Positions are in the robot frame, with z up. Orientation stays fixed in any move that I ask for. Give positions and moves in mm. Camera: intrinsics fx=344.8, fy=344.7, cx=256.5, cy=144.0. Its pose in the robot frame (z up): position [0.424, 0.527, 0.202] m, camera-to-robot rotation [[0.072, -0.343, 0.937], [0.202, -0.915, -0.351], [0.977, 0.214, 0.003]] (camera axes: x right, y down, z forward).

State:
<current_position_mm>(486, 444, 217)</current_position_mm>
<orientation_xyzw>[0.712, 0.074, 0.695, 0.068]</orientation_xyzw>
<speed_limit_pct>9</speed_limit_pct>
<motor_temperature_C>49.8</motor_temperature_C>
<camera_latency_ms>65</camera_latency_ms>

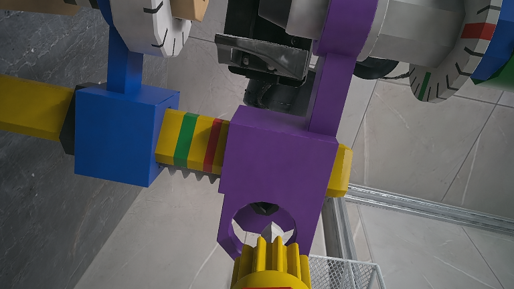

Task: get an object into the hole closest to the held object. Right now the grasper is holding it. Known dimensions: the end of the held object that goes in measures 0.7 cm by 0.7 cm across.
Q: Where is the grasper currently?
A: (486, 444, 217)

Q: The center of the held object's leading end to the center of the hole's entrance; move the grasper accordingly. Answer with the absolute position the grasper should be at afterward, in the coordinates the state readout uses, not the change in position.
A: (516, 438, 214)
